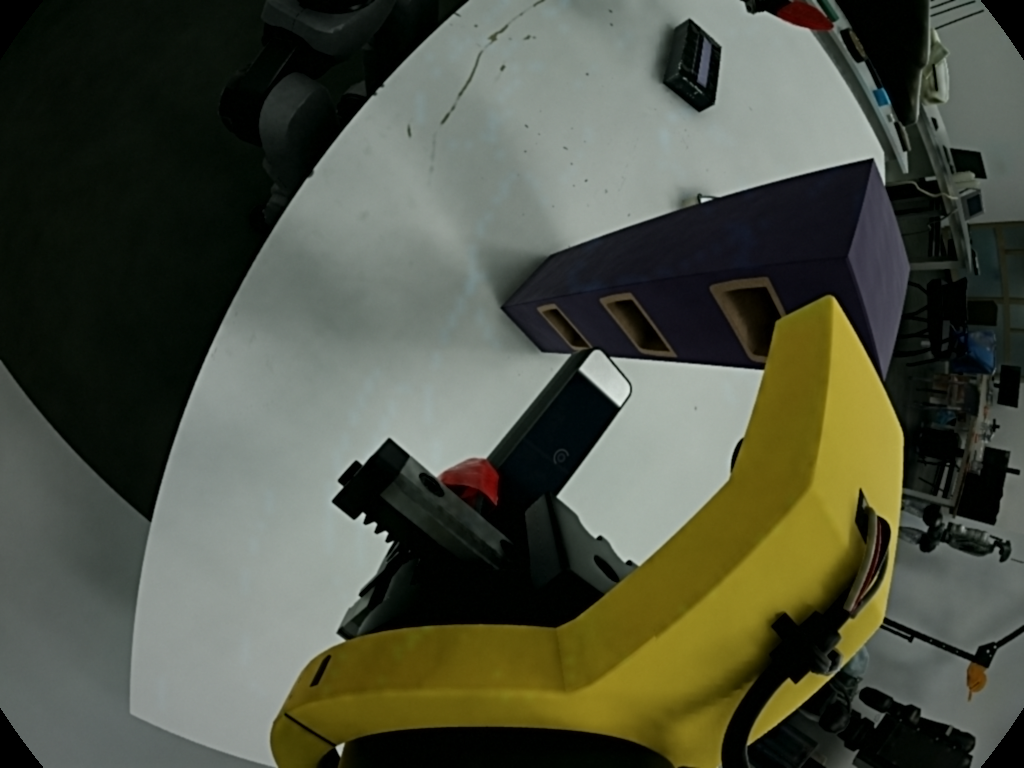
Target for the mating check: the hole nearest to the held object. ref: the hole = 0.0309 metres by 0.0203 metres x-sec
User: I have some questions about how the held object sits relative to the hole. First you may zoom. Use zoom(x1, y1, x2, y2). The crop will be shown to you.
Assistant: zoom(410, 240, 720, 550)
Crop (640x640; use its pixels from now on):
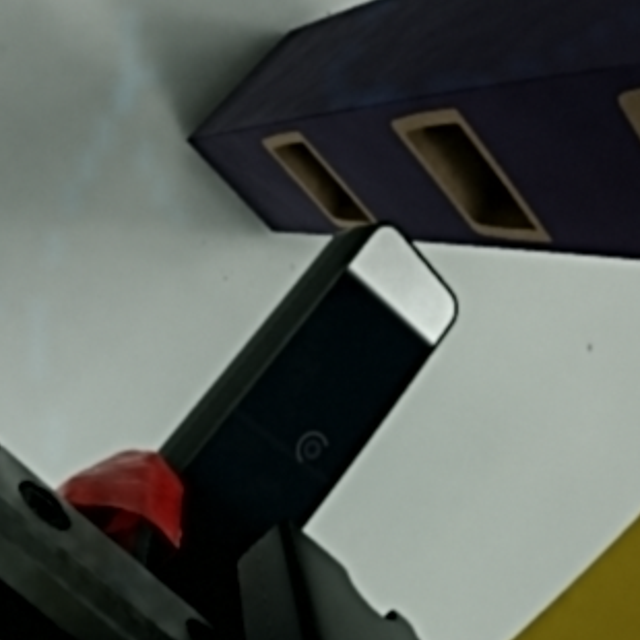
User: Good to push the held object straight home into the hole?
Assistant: No. Tilt the held object's rear end 5° to the far side, pivoting on its leading end. Turn it 4° clockwise, as seen from its rear end. Shift the held object 2.1 mm to the near side. Then guide it straight in.
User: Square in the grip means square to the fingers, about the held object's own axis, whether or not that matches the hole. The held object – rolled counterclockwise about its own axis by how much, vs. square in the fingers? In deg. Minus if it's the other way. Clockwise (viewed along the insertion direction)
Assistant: -10
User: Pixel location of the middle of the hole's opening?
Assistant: [469, 178]
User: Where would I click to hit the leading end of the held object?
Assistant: [404, 261]
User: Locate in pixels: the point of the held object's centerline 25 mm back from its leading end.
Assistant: [334, 352]
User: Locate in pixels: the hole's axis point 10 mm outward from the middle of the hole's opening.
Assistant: [443, 211]
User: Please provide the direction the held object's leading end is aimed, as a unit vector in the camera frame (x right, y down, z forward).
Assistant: [0.62, -0.73, 0.28]
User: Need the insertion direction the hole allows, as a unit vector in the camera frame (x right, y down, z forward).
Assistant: [0.64, -0.74, 0.18]
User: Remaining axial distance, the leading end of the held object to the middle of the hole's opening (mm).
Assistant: 23.7 mm
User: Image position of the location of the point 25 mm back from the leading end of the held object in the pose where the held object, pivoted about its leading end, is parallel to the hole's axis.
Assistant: [331, 353]
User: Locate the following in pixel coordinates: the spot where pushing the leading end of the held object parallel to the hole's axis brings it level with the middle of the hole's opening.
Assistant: [465, 181]
